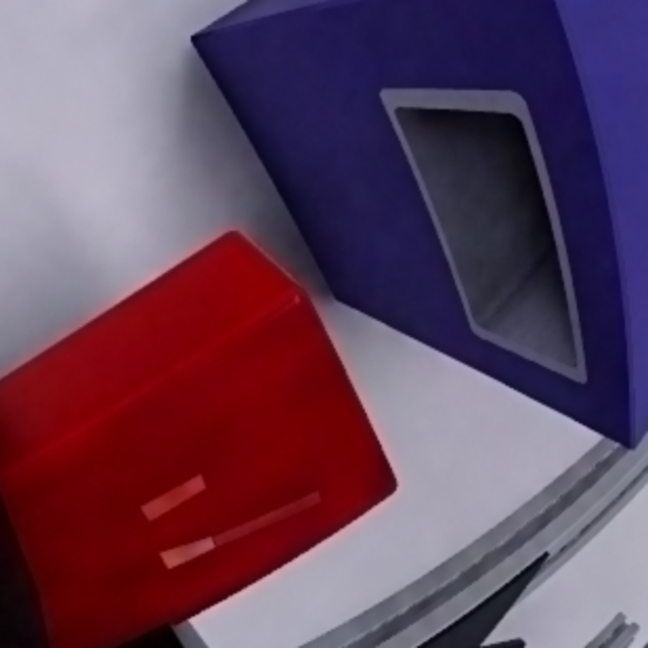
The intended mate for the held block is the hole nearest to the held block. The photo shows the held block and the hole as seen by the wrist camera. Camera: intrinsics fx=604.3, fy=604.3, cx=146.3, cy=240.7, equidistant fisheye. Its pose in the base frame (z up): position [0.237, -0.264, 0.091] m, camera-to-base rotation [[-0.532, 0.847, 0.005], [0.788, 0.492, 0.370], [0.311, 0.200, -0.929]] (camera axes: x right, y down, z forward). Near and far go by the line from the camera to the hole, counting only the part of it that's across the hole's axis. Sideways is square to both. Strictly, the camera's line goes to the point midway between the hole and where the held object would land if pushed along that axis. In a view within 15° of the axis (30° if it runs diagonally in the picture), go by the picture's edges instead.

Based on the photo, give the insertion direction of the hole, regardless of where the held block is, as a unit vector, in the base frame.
[-0.93, 0.38, 0.00]

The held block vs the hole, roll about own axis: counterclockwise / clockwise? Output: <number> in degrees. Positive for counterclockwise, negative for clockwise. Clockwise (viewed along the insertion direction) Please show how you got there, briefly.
Across its leading end, its midline runs from (273, 245) to (369, 449)
Matched to the hole, that would run from (269, 241) to (373, 454)
So it's rolled about 4° clockwise
So: -4

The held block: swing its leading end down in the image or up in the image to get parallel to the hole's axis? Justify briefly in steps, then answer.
Leading end at (330, 363)
30 mm back along its center line: (65, 523)
If it were straight, that would be at (79, 558)
The difference has a component of 38.7 px up in the image
At about 10.27 px/mm, that's 38.7 / 10.27 = 3.8 mm
Its back end leans asin(3.8 / 30) = 7° that way, so its leading end points down in the image
So: up

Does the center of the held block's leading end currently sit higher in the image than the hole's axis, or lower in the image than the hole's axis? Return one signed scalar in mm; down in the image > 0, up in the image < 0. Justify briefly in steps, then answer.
Leading end at (330, 363), hole at (496, 242)
Gap along the axis ≈ 23.1 mm
Pushed straight in, it lands at (480, 221)
Its miss has a component of 26.1 px up in the image
Scale that way ≈ 9.11 px/mm
Offset = 26.1 / 9.11 = 2.9 mm
So: -2.9

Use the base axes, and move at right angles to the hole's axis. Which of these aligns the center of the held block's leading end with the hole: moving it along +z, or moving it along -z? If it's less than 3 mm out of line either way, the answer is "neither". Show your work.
Move down in the image ≈ 2.9 mm, along [0.28, 0.69, 0.67]
Move farther from the camera ≈ 0.7 mm, along [0.25, 0.62, -0.74]
z: 2.9 × 0.67 + 0.7 × -0.74 = 1.4 mm
So: neither

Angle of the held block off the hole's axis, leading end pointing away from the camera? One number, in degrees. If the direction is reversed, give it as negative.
-5

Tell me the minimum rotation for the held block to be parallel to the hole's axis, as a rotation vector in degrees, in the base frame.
[-3, -8, 2]

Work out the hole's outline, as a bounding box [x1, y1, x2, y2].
[391, 106, 579, 370]

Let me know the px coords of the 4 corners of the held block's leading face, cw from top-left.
(241, 218), (314, 280), (403, 490), (339, 413)

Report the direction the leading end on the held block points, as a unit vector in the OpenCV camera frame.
[0.85, -0.53, 0.01]
